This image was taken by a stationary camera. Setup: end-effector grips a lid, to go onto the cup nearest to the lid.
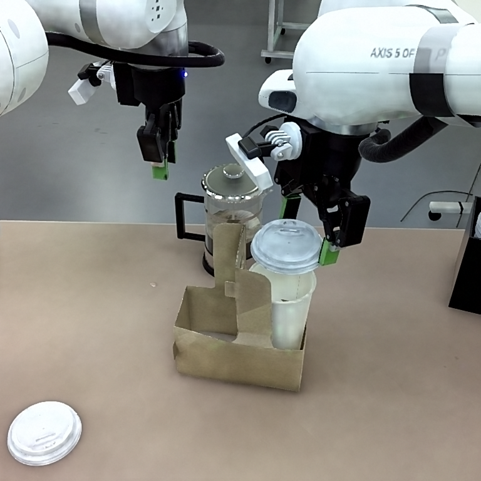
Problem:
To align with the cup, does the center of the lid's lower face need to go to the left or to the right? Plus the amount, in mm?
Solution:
6.3 mm left

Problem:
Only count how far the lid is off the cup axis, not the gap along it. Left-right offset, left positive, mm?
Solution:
-6.3 mm

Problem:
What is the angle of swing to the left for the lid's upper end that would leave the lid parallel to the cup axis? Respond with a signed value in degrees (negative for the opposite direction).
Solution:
0.7

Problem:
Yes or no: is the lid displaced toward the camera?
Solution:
No

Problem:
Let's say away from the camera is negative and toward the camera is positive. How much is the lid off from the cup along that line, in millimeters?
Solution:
-4.4 mm
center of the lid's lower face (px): [288, 249]
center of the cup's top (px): [281, 278]
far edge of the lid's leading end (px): [289, 225]
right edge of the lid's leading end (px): [326, 252]
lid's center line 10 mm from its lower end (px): [288, 243]
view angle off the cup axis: 47.6°
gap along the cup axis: 44.4 mm
